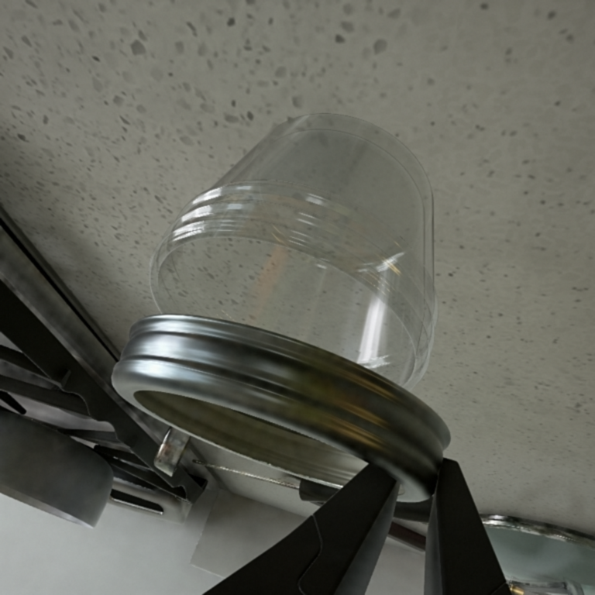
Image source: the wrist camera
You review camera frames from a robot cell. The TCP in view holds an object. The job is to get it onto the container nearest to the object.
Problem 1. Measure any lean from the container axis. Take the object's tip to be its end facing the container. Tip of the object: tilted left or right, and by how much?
Left by 2°
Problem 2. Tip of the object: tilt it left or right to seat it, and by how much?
Right by 2°
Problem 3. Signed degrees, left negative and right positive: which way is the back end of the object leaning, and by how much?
+2°
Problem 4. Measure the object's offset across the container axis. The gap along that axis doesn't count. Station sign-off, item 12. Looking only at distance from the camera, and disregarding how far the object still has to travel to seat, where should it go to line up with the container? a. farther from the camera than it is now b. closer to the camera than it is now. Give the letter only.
b
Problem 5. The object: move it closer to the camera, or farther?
Closer
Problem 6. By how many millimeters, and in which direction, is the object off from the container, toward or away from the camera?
4.6 mm away from the camera
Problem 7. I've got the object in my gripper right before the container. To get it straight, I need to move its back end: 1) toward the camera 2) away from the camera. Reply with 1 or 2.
1
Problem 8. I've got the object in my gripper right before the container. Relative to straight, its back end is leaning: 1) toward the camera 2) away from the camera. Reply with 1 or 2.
2
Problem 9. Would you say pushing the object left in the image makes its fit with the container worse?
No
